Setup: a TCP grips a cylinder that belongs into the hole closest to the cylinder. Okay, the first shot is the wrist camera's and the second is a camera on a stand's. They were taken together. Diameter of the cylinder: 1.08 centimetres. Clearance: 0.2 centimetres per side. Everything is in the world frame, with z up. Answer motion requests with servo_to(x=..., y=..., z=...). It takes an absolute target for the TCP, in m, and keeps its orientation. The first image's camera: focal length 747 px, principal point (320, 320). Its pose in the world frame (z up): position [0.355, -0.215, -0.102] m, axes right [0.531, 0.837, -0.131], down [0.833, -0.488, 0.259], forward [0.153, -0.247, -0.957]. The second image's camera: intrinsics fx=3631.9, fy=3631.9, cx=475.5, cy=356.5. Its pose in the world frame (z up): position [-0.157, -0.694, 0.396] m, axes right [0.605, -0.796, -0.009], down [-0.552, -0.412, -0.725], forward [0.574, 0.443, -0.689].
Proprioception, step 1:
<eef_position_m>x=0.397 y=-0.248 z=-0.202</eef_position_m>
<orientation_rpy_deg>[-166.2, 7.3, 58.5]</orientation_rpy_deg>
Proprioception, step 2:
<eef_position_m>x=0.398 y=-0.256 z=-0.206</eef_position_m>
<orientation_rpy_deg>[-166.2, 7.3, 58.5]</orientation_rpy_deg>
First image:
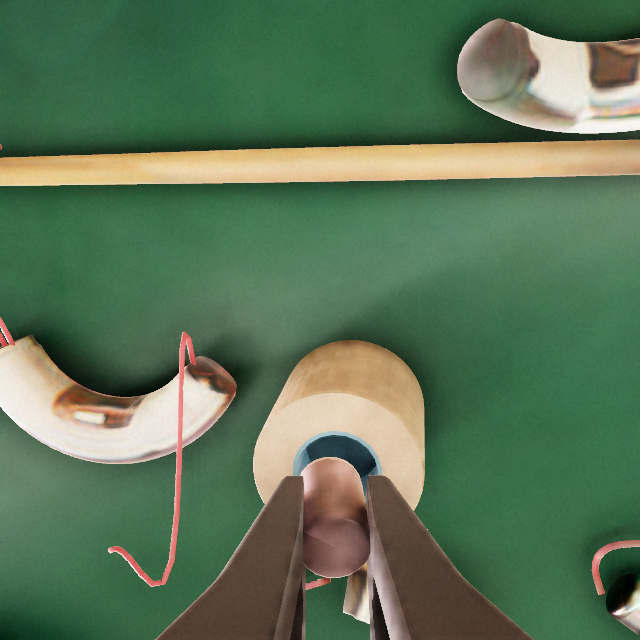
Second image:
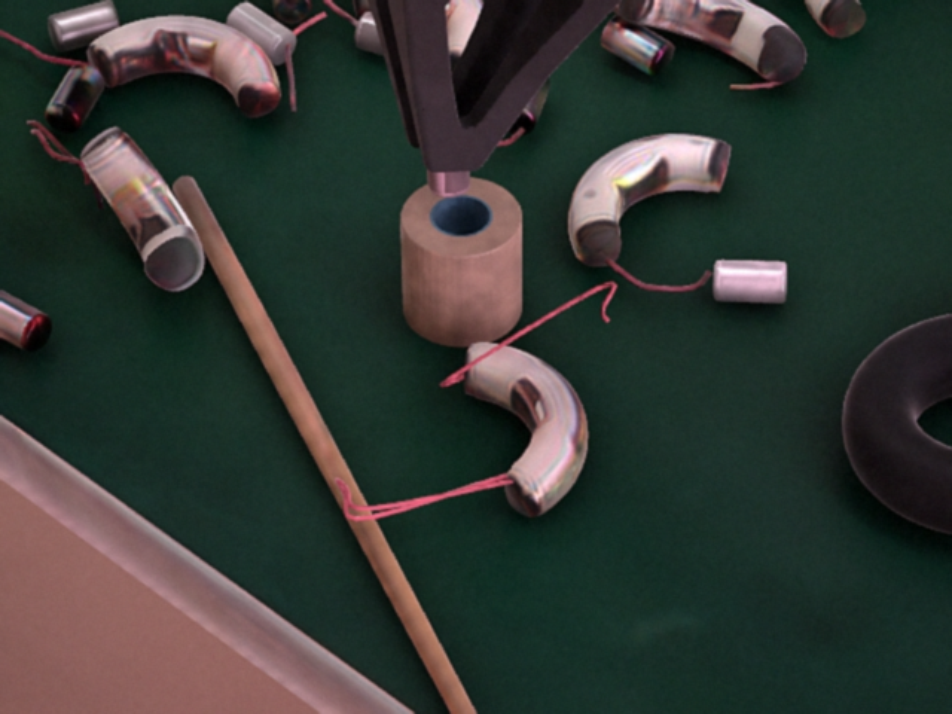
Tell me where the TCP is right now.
x=0.398 y=-0.256 z=-0.206
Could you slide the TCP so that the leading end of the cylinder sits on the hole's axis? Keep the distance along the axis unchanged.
servo_to(x=0.401, y=-0.258, z=-0.206)
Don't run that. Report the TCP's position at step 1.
x=0.397 y=-0.248 z=-0.202
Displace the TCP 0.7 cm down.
servo_to(x=0.398, y=-0.256, z=-0.213)
